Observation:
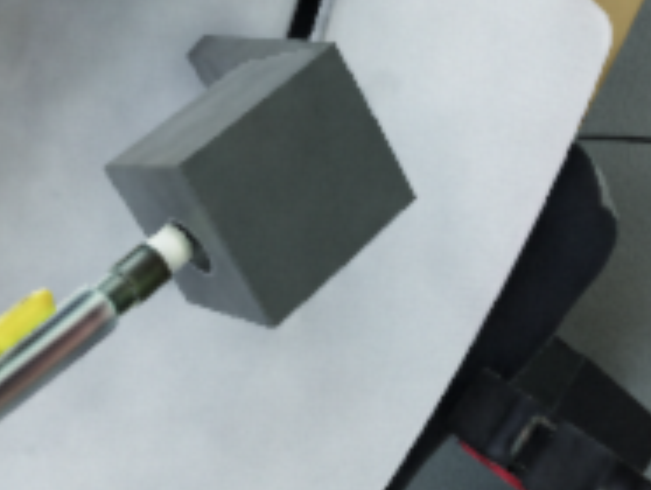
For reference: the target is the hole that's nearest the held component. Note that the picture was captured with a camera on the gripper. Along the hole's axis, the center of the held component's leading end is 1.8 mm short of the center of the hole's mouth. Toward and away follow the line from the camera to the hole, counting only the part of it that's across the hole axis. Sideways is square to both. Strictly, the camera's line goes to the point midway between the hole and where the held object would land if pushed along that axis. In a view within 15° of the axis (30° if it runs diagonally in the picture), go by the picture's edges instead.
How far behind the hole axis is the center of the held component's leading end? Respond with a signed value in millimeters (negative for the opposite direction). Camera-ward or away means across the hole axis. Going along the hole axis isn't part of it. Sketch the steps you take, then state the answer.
Leading end at (180, 240), hole at (190, 247)
Gap along the axis ≈ 1.8 mm
Pushed straight in, it lands at (188, 233)
Its miss has a component of 7.4 px toward the viewer
Scale that way ≈ 2.08 px/mm
Offset = 7.4 / 2.08 = 3.6 mm
Answer: -3.6

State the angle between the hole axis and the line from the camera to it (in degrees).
71

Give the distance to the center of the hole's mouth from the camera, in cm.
14.0 cm

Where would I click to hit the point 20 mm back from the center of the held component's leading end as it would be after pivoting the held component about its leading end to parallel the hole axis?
(78, 319)

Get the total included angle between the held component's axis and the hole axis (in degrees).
6
